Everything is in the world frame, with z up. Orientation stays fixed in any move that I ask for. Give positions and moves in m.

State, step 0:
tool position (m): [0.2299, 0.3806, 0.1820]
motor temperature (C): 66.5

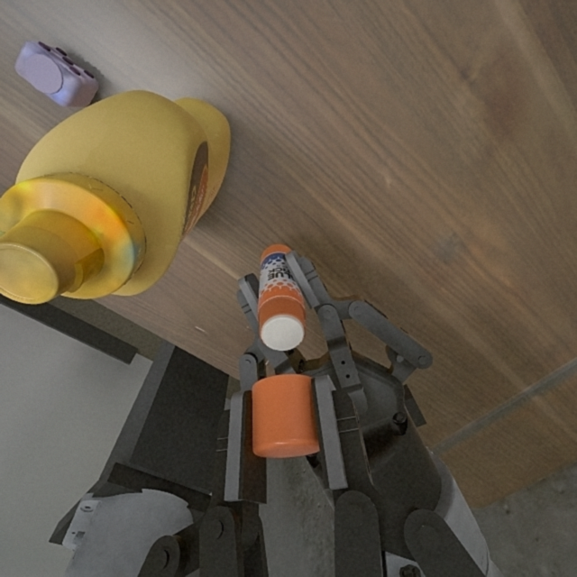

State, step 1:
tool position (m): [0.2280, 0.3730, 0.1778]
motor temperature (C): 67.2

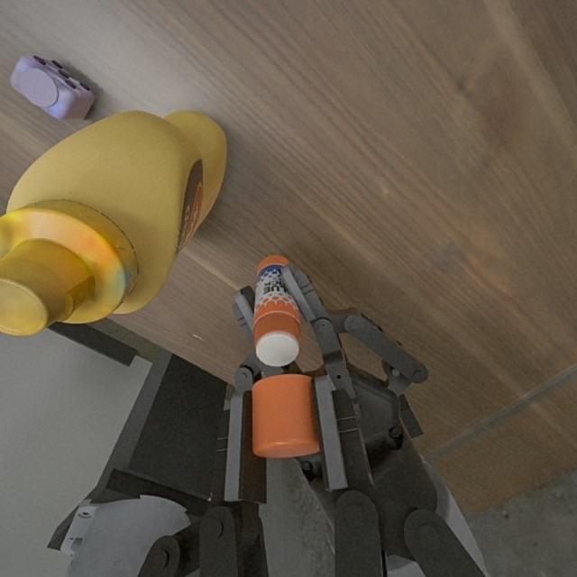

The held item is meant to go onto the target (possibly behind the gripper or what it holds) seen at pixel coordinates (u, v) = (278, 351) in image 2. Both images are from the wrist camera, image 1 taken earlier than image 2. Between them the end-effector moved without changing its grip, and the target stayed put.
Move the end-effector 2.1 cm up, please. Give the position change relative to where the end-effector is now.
[0.0000, 0.0000, 0.0210]

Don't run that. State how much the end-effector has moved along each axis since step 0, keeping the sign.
[-0.0019, -0.0076, -0.0042]
